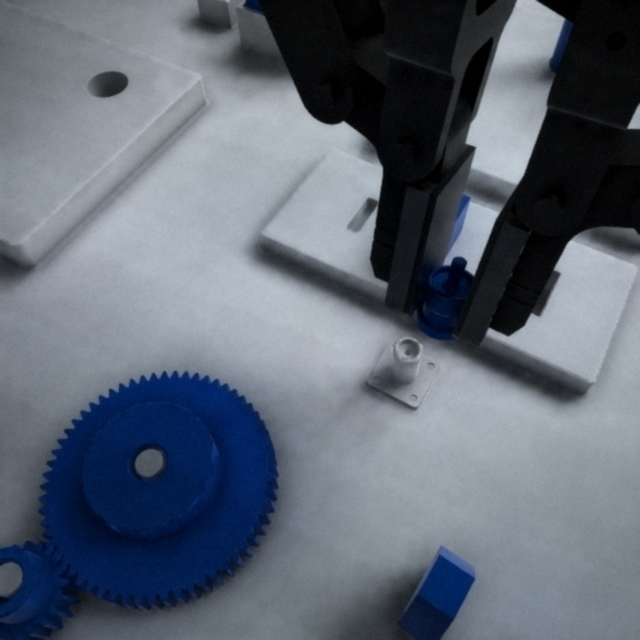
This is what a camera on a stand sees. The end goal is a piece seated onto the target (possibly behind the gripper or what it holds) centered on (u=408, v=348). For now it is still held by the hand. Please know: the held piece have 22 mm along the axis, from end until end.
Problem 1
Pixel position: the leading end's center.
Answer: x=440, y=321

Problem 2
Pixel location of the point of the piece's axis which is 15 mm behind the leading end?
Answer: x=453, y=280

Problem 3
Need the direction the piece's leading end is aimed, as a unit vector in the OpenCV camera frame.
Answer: [-0.06, 0.66, 0.75]

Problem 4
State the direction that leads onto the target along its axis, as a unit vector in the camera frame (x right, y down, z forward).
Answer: [0.02, 0.53, 0.84]

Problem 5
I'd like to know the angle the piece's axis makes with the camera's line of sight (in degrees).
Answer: 44

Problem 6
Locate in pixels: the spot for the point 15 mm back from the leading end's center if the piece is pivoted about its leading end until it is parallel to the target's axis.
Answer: x=449, y=288

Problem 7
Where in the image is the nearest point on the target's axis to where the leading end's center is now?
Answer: x=414, y=319

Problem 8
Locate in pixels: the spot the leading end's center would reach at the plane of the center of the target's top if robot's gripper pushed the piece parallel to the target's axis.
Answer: x=432, y=351

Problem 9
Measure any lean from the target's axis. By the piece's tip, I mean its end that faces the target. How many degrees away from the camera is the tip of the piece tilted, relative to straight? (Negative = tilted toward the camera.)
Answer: -10°

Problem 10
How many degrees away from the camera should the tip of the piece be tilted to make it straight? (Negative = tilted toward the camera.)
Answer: 10°

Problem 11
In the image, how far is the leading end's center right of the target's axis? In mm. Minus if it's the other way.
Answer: 7

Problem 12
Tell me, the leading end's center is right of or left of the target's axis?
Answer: Right

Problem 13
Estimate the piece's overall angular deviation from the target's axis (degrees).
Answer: 10

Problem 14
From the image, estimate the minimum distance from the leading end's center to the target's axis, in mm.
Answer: 7
